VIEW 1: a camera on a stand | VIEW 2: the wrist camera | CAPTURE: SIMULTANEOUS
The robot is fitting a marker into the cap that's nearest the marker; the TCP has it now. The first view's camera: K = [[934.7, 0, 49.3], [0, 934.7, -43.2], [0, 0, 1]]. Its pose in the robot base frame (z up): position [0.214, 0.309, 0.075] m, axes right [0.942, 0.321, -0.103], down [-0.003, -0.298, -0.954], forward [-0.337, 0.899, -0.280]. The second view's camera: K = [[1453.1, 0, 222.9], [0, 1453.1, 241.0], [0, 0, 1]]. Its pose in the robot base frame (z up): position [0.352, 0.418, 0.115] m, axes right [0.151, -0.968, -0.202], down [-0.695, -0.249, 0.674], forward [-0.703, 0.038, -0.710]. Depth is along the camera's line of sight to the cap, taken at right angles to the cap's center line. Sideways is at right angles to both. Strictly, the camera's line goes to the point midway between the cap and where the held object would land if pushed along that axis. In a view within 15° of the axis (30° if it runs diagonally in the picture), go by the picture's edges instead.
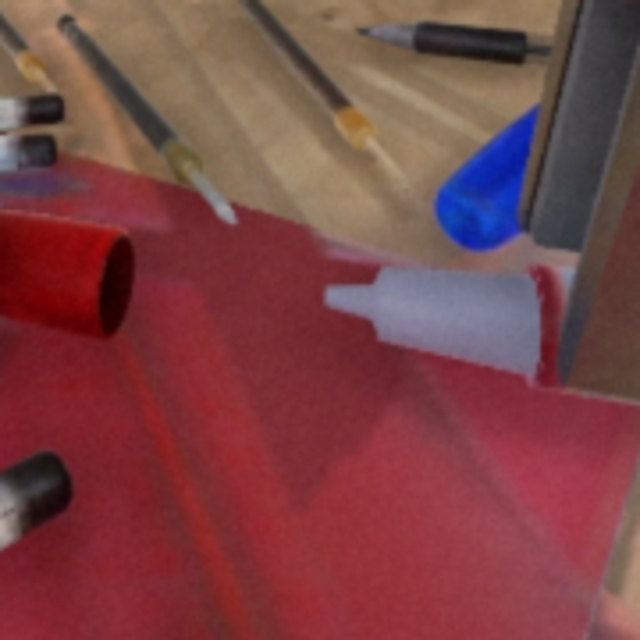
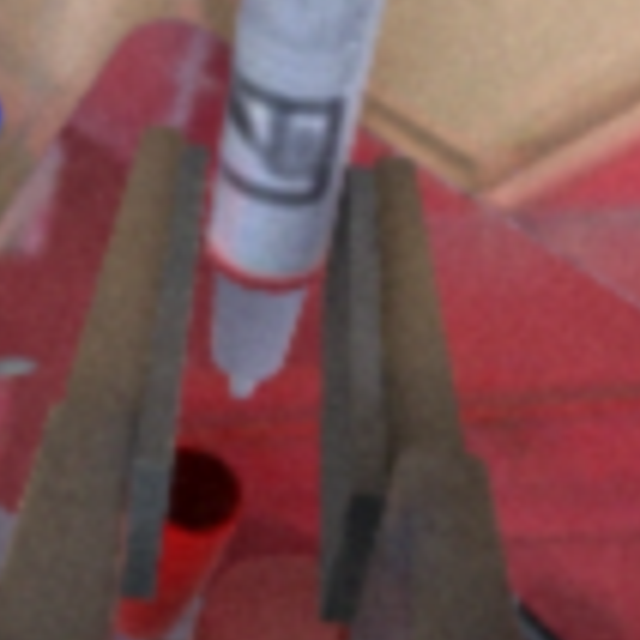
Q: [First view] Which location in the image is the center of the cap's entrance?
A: [117, 284]

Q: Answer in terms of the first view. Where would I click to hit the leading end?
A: [325, 295]

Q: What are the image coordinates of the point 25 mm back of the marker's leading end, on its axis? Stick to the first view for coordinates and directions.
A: [536, 327]

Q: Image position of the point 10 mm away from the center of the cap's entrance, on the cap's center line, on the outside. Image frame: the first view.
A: [182, 298]

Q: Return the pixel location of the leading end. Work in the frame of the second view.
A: [240, 392]

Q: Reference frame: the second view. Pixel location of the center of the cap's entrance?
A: [191, 488]

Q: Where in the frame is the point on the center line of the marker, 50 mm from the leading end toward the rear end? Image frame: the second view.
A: [304, 73]

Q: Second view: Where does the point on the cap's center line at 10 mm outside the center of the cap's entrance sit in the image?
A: [209, 449]

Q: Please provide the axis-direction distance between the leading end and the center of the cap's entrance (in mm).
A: 29.7 mm

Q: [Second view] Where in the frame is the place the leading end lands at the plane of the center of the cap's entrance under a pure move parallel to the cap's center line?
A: [184, 517]

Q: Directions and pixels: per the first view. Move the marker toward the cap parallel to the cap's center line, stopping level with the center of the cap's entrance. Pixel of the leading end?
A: [114, 254]

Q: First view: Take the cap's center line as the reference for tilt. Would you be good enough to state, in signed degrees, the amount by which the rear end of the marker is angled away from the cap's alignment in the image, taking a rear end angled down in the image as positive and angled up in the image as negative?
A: -2.8°

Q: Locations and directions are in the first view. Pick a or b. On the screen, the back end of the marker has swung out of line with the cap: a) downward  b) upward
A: b

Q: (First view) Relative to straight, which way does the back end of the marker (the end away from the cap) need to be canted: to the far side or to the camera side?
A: Camera side

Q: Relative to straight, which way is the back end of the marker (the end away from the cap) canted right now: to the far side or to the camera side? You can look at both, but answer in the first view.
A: Far side

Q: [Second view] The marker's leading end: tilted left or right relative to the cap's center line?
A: right

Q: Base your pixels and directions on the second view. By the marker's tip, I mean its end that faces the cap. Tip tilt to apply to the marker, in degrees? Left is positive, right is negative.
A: +8.8°
